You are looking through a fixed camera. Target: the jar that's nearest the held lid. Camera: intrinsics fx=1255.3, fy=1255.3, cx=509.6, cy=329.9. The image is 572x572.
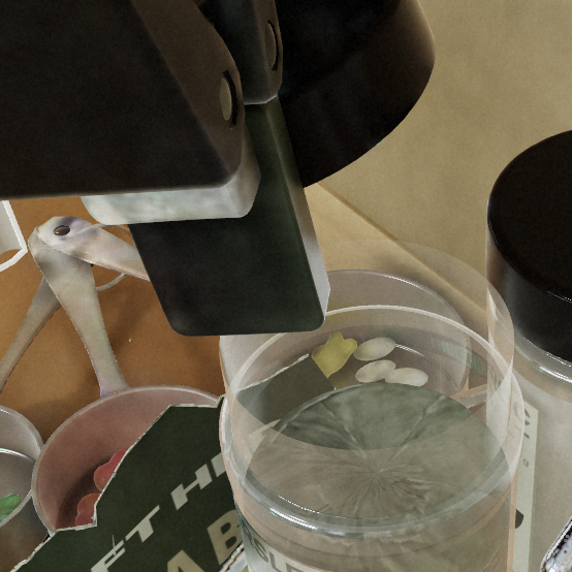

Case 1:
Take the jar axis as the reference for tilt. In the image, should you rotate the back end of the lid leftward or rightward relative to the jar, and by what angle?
Rightward, 19°
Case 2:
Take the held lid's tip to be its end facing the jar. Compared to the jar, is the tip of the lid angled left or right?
Right.
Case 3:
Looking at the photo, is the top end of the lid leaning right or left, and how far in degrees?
Left, 19°
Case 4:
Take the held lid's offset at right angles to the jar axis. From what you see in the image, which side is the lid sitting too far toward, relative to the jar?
The left
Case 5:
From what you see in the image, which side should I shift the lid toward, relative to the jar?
The right
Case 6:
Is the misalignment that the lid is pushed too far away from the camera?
Yes
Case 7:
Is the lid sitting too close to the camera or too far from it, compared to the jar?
Too far
